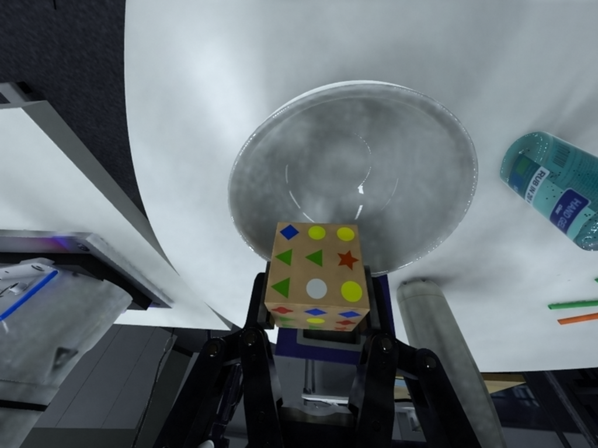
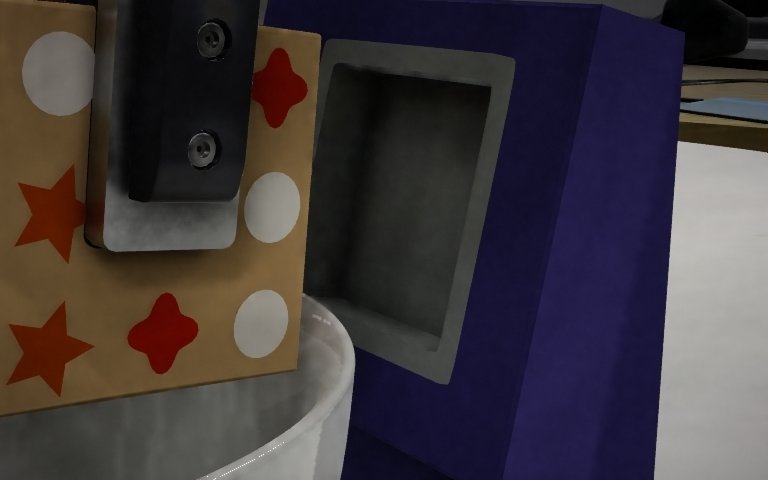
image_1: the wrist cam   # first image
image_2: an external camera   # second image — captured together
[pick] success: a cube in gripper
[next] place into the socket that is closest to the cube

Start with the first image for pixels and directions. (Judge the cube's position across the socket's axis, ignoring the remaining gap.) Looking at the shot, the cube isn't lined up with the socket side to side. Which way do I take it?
Right

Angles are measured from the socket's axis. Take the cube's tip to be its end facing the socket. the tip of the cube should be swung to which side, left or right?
left

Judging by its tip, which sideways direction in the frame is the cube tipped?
Right

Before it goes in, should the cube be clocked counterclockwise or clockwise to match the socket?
clockwise

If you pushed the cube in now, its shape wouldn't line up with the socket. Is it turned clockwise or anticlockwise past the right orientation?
It's turned anticlockwise past it.

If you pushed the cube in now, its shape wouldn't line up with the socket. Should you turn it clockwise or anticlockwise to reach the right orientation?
Turn it clockwise.

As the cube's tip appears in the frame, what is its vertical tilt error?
Tip tilted down

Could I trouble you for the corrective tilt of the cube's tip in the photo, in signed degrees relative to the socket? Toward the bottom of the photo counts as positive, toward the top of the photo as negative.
-7°

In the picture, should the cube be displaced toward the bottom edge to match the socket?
Yes

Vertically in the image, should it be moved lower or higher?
Lower

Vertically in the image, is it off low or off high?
High
